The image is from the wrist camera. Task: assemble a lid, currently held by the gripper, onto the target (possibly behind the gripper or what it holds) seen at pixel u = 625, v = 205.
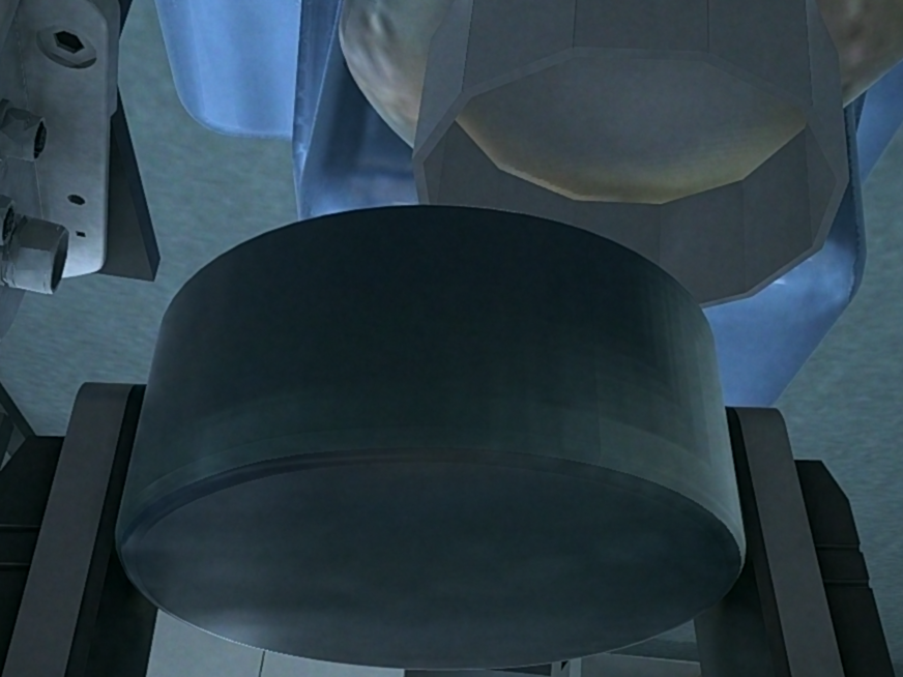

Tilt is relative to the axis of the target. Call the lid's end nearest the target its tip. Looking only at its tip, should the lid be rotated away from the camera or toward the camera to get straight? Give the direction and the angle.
Toward the camera, 3°
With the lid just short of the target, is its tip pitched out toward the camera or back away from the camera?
Back away from the camera
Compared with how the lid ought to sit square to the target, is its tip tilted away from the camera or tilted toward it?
Away from the camera
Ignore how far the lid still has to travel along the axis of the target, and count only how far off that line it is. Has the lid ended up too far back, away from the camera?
No
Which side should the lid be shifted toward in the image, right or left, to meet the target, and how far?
Right, 20.2 mm
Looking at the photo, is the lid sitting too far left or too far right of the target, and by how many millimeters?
Too far left, 20.2 mm
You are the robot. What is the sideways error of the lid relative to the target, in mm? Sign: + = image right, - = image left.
-20.2 mm
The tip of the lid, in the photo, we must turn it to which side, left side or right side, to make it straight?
right
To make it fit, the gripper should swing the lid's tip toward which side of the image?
Right
